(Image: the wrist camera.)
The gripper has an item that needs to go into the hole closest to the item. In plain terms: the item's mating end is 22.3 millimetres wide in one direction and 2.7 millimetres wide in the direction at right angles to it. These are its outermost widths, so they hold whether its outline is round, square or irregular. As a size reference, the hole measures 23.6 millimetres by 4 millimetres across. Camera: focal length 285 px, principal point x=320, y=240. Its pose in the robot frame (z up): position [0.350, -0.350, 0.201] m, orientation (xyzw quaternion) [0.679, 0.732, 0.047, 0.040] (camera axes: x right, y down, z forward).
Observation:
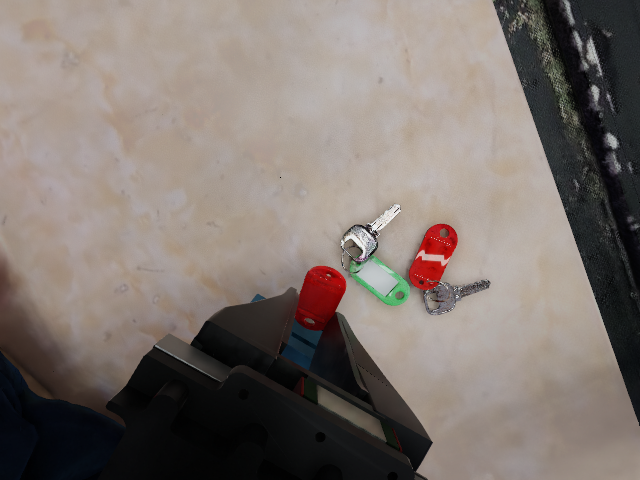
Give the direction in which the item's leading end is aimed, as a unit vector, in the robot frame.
[0.85, -0.21, -0.48]
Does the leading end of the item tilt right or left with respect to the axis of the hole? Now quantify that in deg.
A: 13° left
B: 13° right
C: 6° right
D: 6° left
C
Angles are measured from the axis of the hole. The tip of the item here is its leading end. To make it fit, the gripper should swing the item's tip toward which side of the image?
Left
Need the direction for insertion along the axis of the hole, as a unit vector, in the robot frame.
[0.88, -0.42, -0.22]
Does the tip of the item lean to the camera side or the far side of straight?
It leans to the far side, by 19°.
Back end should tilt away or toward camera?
away
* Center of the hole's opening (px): x=308, y=343
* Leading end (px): x=307, y=327
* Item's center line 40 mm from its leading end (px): x=326, y=281
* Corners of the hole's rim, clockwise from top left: x=292, y=331, x=325, y=351, x=324, y=355, x=291, y=335
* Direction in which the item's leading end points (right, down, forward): [-0.27, 0.77, 0.58]
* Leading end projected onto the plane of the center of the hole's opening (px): x=299, y=338
